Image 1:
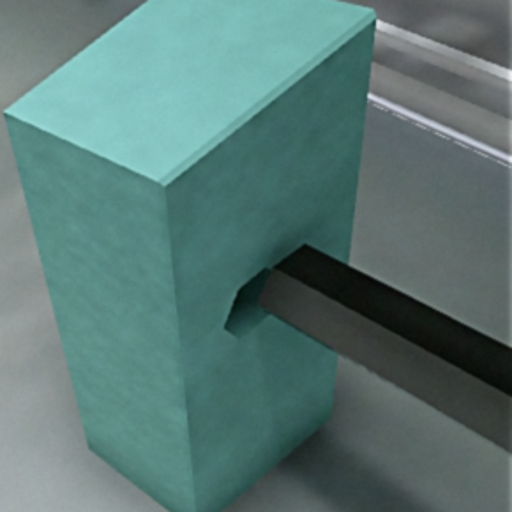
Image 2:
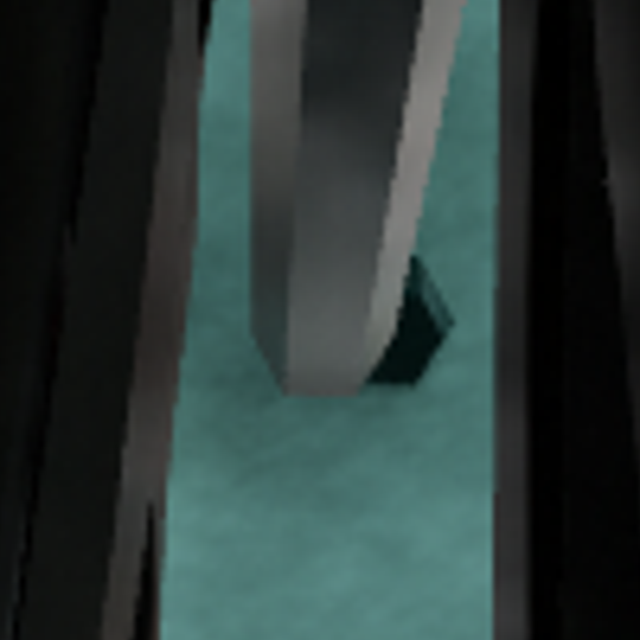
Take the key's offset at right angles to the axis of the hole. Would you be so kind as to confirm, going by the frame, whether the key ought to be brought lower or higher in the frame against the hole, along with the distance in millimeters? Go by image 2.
Higher, 1.1 mm
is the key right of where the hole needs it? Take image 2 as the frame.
no
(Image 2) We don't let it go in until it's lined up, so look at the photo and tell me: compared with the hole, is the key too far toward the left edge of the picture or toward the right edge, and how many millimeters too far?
Toward the left edge, 3.7 mm
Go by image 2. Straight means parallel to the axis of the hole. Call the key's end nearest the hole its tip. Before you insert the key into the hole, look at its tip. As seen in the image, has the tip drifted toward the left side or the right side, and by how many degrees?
The left side, 3 degrees
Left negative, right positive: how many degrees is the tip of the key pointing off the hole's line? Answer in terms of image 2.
-3°
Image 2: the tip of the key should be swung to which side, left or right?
right
